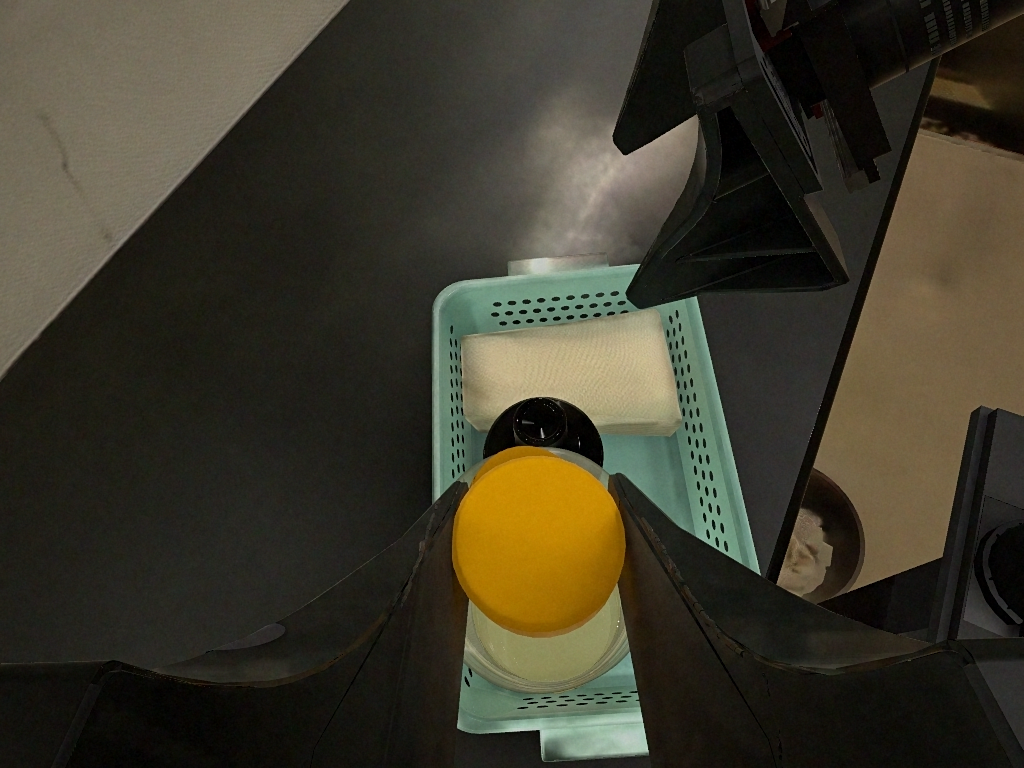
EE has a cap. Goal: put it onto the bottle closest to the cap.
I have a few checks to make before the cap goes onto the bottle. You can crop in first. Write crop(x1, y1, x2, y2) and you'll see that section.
crop(280, 248, 800, 768)
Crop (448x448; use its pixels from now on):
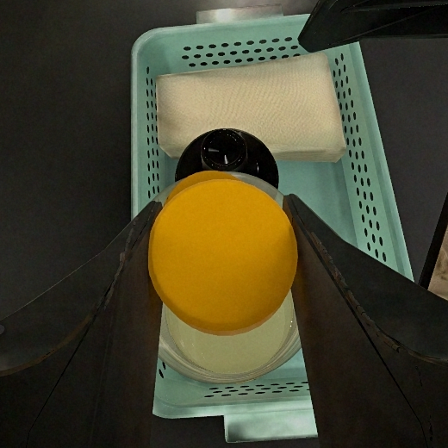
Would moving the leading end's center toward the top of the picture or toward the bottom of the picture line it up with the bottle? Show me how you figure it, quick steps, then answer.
Leading end at x=223, y=262, bottle at x=210, y=214
Gap along the axis ≈ 17.8 mm
Pushed straight on, it lands at x=226, y=276
Its miss has a component of 61.9 px toward the bottom of the picture
Scale that way ≈ 3.61 px/mm
Offset = 61.9 / 3.61 = 17.1 mm
So: Up
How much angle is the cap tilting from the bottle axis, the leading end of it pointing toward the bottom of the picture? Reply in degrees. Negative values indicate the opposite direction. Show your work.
Leading end at x=223, y=262
10 mm back along its center line: x=222, y=254
If it were straight, that would be at x=222, y=253
The difference has a component of 0.4 px toward the bottom of the picture
At about 4.51 px/mm, that's 0.4 / 4.51 = 0.1 mm
Its back end leans asin(0.1 / 10) = 1° that way, so its leading end points toward the top of the picture
So: -1
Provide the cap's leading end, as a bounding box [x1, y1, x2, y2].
[156, 197, 292, 335]
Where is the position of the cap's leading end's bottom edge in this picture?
x=225, y=336
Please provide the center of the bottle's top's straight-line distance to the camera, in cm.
15.6 cm
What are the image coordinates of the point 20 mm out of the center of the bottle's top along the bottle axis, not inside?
x=205, y=191
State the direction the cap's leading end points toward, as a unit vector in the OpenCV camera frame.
[0.07, 0.44, 0.90]
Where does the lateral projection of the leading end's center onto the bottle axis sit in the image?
x=206, y=194
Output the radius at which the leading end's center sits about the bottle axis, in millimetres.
17.6
